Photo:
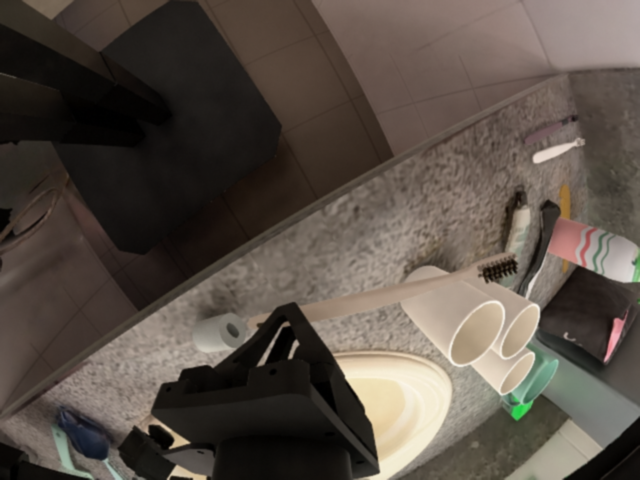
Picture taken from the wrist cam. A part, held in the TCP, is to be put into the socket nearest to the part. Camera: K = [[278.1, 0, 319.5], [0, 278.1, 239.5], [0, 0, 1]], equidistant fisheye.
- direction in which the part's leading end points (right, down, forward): [-0.92, 0.28, 0.28]
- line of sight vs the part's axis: 56°
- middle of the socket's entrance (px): (232, 330)

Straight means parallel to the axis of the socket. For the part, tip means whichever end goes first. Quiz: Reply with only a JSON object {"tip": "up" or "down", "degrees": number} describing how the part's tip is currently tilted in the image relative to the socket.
{"tip": "up", "degrees": 4}

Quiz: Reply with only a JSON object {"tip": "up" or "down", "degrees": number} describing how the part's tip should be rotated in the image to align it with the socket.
{"tip": "down", "degrees": 4}
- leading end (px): (249, 324)
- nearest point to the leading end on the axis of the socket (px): (250, 326)

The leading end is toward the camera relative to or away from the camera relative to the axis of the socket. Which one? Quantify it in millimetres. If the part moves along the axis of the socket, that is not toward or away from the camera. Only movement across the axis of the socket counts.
toward, 0.4 mm
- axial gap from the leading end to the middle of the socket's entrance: 19.1 mm

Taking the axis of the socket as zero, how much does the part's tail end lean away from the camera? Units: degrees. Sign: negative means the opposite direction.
+10

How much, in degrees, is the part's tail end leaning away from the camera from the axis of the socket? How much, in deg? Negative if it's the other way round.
+10
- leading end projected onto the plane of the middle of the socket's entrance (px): (232, 328)
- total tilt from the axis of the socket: 10°
